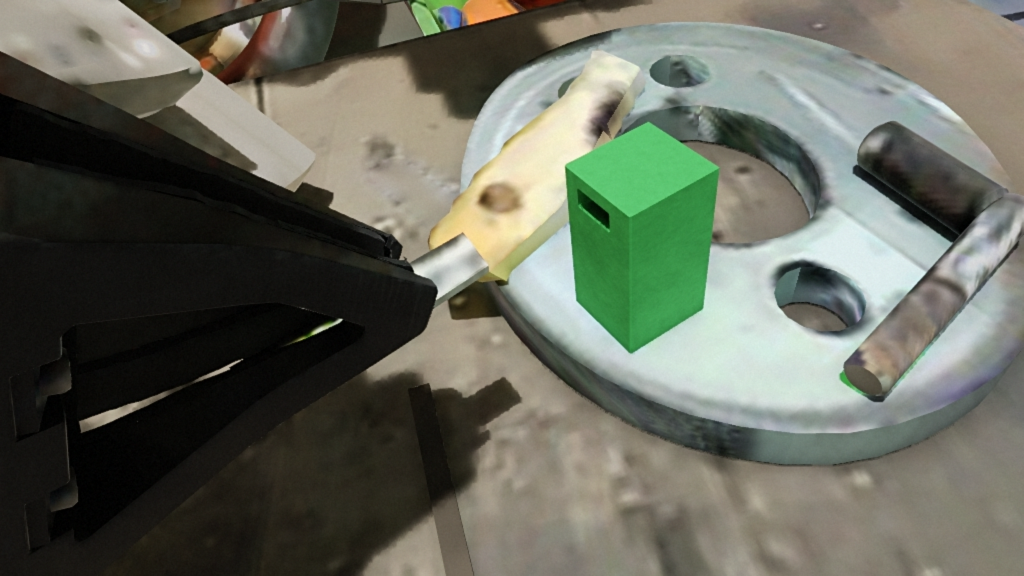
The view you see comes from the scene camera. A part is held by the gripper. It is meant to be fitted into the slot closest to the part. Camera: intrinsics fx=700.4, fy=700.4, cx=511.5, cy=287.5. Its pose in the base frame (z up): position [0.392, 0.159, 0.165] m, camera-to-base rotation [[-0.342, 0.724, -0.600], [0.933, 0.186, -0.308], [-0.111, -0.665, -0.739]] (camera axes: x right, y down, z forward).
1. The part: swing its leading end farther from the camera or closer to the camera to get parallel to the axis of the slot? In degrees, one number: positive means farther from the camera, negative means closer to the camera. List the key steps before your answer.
Leading end at [476, 251]
10 mm back along its center line: [435, 277]
If it were straight, that would be at [434, 273]
The difference has a component of 0.8 px farther from the camera
At about 1.02 px/mm, that's 0.8 / 1.02 = 0.8 mm
Its rear end leans asin(0.8 / 10) = 5° that way, so its leading end points closer to the camera
Answer: +5
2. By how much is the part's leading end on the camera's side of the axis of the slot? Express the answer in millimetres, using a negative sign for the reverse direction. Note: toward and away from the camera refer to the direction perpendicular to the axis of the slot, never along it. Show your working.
Leading end at [476, 251], slot at [593, 210]
Gap along the axis ≈ 30.3 mm
Pushed straight in, it lands at [593, 189]
Its miss has a component of 9.9 px closer to the camera
Scale that way ≈ 2.0 px/mm
Offset = 9.9 / 2.0 = 5.0 mm
Answer: +5.0
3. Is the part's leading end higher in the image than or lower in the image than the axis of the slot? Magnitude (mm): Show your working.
Leading end at [476, 251], slot at [593, 210]
Gap along the axis ≈ 30.3 mm
Pushed straight in, it lands at [593, 189]
Its miss has a component of 17.9 px up in the image
Scale that way ≈ 4.48 px/mm
Offset = 17.9 / 4.48 = 4.0 mm
Answer: 4.0 mm higher
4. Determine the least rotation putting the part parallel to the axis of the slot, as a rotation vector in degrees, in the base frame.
[-4, -5, 0]
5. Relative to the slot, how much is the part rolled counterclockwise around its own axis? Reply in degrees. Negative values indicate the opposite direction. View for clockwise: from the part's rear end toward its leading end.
-20
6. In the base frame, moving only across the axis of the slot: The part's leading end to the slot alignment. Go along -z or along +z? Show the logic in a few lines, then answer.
Move down in the image ≈ 4.0 mm, along [0.44, 0.58, -0.68]
Move farther from the camera ≈ 5.0 mm, along [-0.41, -0.54, -0.73]
z: 4.0 × -0.68 + 5.0 × -0.73 = -6.4 mm
Answer: -z
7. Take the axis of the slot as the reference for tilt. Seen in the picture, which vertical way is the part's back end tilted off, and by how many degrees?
Down, 4°
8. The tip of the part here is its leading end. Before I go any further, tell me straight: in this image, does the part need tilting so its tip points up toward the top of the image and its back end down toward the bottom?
No
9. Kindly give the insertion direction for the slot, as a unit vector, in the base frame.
[-0.80, 0.60, 0.00]
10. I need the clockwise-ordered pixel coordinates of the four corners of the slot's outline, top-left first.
[577, 187], [609, 213], [609, 233], [578, 206]
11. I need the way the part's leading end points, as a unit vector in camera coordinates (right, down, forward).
[0.82, -0.53, 0.21]
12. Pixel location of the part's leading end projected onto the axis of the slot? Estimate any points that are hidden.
[479, 271]
